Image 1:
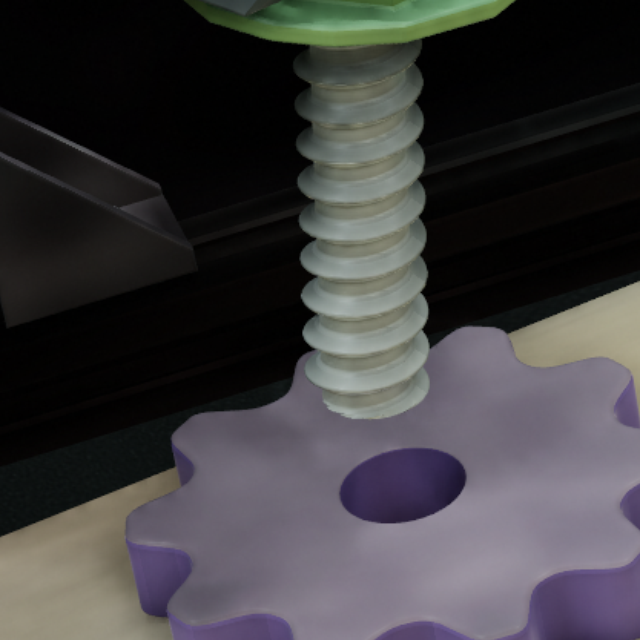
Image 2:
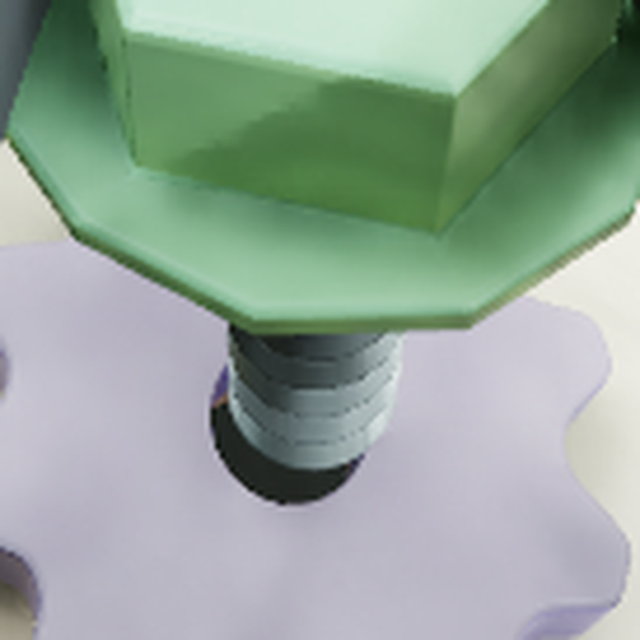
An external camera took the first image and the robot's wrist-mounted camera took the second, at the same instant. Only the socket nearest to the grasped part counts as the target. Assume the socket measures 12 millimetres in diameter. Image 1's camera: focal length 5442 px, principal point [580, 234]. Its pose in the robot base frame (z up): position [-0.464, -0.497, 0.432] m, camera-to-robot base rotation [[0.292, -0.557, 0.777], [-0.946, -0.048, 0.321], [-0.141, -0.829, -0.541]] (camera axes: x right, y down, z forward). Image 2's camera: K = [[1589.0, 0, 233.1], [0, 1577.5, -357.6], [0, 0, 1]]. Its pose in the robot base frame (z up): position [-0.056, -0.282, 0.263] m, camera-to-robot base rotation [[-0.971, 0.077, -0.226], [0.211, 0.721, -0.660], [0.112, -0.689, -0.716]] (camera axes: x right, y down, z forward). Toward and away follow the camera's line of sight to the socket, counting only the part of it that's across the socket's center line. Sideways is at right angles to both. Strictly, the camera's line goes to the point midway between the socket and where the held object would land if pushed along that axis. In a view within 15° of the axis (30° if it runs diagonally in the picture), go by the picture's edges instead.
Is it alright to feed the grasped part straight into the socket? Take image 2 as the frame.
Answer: No. Tilt the grasped part's top 8° right, pivoting on its bottom. Move the grasped part 1.6 mm to the far side. Then slide it straight in.
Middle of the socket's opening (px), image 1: [402, 484]
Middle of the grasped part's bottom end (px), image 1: [373, 392]
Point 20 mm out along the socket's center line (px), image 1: [368, 310]
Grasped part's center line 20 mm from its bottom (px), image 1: [367, 205]
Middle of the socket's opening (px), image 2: [289, 417]
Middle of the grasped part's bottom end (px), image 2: [304, 392]
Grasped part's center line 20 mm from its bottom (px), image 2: [311, 251]
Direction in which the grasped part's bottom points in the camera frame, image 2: [0.01, 0.75, 0.66]
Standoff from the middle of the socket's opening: 10.0 mm
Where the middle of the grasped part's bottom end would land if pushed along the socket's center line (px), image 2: [285, 439]
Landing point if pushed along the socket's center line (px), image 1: [390, 478]
